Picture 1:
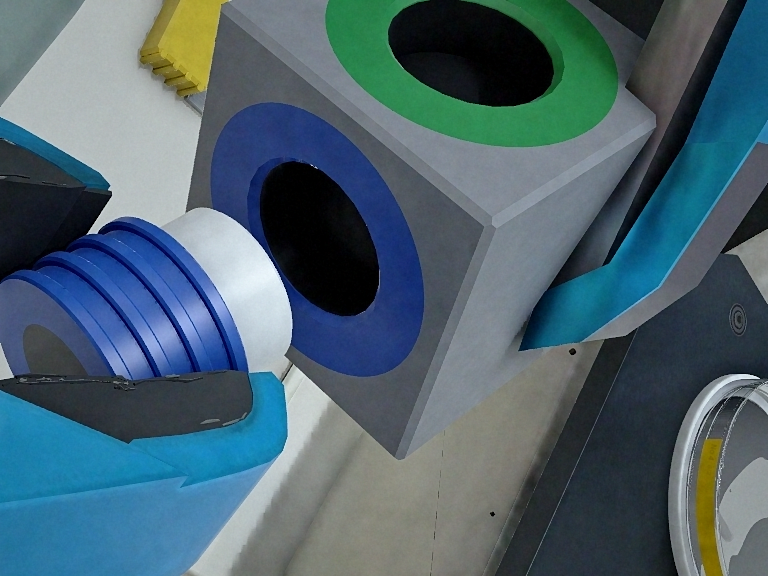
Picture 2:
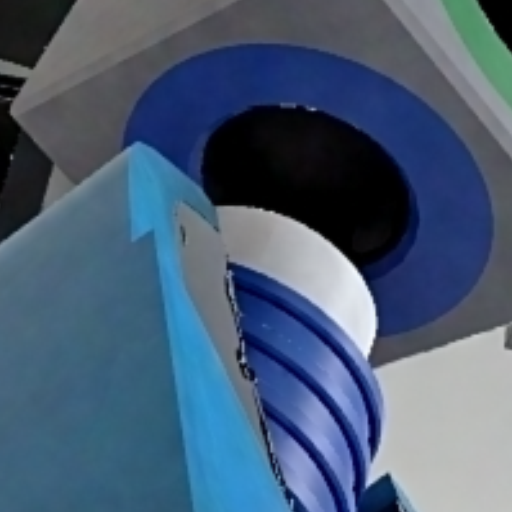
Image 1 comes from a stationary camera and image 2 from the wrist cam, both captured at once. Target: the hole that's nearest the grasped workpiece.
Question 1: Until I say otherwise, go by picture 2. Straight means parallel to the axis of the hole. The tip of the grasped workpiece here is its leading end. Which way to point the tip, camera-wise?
Away from the camera.

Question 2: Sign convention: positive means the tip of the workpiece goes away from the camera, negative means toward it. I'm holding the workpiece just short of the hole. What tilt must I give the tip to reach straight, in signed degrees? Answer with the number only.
2

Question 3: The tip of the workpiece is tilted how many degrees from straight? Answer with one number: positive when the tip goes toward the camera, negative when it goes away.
+2°

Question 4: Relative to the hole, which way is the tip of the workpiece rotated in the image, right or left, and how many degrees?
Right, 4 degrees

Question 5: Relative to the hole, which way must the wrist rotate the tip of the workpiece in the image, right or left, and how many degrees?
Left, 4 degrees
